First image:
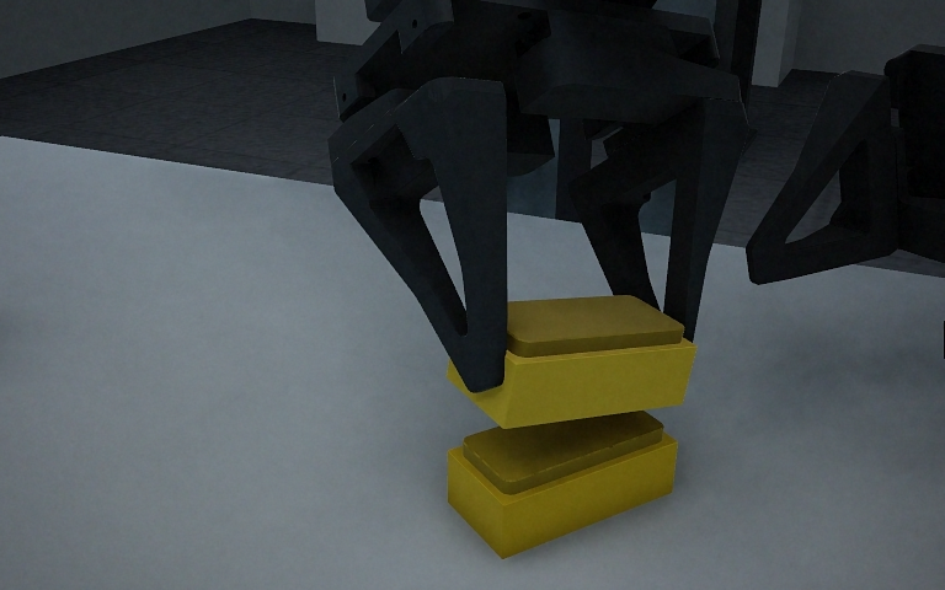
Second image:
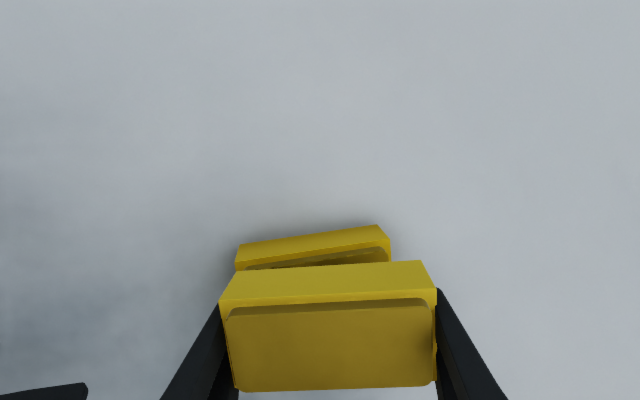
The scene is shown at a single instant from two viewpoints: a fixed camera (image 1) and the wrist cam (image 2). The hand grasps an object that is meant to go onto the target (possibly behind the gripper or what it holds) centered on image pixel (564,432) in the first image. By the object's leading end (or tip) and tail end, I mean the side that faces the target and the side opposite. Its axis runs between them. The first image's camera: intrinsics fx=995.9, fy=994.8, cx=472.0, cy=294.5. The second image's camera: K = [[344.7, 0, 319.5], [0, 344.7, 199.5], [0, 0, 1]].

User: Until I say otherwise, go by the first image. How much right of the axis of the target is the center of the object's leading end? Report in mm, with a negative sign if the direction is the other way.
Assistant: -0.3
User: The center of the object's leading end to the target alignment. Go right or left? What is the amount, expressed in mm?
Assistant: Right, 0.3 mm
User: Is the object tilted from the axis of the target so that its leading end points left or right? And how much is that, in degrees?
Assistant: Left, 8°
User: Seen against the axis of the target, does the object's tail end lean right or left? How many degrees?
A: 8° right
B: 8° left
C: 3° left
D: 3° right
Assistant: A
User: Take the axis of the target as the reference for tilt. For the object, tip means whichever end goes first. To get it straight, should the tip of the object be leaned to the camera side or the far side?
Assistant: Lean it 6° to the far side.
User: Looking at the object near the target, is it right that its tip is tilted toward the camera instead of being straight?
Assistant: Yes
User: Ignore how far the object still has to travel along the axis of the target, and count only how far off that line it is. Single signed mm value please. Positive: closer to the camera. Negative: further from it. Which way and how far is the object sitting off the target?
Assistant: 3.7
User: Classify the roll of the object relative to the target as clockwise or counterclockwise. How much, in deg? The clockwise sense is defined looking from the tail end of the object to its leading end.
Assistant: Clockwise, 1°
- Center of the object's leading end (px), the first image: (566, 391)
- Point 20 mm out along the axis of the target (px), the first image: (568, 374)
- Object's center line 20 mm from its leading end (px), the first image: (579, 328)
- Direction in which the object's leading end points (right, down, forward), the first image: [-0.16, 0.93, 0.34]
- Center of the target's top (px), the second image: (319, 291)
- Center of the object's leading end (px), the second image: (330, 306)
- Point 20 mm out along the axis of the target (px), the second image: (325, 320)
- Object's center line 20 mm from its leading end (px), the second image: (329, 343)
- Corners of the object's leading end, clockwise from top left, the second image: (236, 270), (421, 259), (423, 340), (249, 348)
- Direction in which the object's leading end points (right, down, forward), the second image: [0.05, -0.26, 0.96]
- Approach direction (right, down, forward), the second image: [-0.12, -0.25, 0.96]
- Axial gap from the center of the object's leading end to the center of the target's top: 16.3 mm
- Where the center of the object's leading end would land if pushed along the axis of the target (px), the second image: (324, 283)
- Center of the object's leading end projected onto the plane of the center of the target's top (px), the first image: (563, 438)
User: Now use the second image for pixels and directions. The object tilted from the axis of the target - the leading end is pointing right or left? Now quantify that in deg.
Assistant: Right, 10°
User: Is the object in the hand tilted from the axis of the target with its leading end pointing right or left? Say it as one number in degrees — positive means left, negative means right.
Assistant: -10
